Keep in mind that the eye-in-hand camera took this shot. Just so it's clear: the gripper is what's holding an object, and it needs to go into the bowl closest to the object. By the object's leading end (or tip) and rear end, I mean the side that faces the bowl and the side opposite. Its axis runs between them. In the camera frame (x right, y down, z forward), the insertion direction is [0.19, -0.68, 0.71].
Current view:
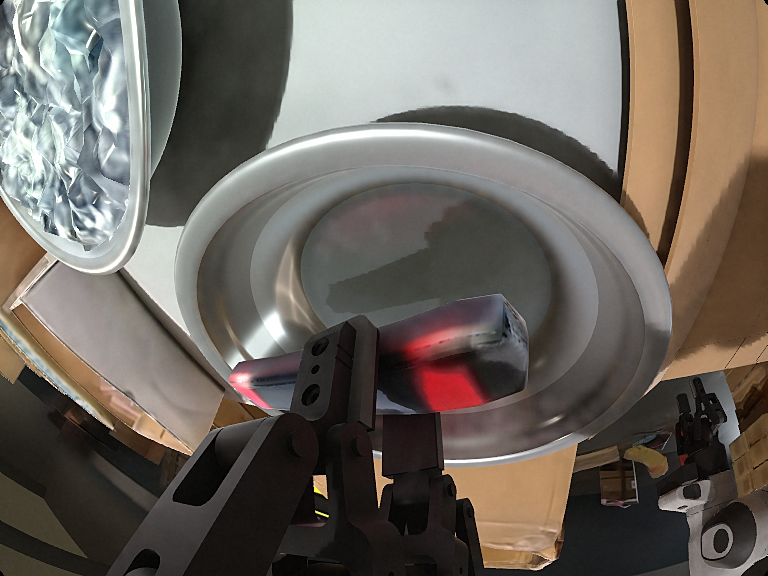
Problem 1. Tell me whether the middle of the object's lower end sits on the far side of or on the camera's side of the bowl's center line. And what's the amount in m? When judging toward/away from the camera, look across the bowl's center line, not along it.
0.0356 m to the camera's side
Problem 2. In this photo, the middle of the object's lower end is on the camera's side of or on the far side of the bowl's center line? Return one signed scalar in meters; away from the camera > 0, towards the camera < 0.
-0.0356
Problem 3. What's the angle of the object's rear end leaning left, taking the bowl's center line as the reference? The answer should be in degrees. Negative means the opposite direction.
1
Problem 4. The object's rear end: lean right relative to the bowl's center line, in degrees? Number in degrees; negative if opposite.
-1
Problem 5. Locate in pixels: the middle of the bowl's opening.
x=405, y=396
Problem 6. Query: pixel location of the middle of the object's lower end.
x=358, y=361
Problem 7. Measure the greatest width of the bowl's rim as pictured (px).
477
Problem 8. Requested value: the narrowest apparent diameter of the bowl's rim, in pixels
304
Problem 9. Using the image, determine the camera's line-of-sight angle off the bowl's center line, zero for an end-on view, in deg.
63
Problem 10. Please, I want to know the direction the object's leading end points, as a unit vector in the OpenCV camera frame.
[0.22, -0.68, 0.70]
